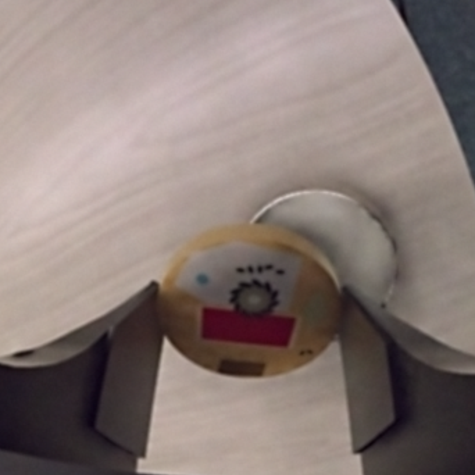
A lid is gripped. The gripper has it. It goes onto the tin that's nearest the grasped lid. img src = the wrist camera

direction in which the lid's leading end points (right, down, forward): [0.04, -0.62, 0.78]
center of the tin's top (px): (315, 272)

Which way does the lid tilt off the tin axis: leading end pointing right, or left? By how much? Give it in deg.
left, 11.4°

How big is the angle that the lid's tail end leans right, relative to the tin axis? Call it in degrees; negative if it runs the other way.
11.4
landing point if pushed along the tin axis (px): (255, 290)

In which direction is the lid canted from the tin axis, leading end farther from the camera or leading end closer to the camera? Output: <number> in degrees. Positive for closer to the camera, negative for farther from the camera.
12.1

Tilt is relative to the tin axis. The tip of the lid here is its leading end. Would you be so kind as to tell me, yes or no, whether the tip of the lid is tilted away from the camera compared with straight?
No

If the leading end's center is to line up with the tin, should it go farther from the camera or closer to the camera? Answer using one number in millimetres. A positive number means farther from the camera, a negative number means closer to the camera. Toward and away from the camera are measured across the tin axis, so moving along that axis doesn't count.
-14.4

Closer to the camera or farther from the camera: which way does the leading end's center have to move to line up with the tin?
closer
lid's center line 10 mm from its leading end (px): (249, 321)
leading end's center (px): (249, 303)
